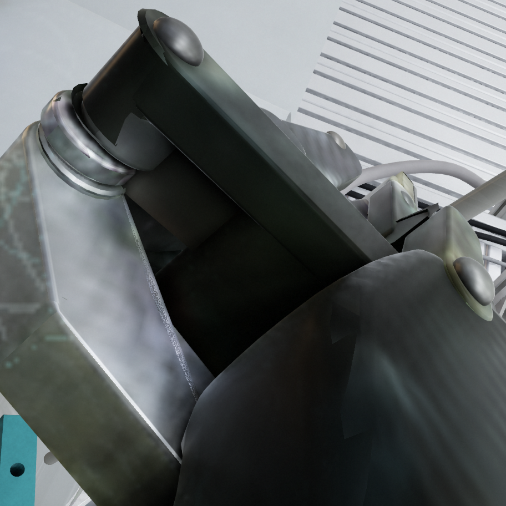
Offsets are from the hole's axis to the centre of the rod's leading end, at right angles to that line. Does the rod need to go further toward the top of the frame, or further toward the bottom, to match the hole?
Further toward the top
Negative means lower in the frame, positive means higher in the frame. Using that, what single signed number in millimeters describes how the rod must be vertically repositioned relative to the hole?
+1.9 mm
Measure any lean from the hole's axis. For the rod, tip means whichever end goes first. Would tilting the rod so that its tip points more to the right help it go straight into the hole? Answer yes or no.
yes
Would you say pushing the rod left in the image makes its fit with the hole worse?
No
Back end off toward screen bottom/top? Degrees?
Toward screen bottom, 4°
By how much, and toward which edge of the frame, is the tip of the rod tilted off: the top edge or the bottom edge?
4° toward the top edge
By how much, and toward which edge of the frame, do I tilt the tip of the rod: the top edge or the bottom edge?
4° toward the bottom edge
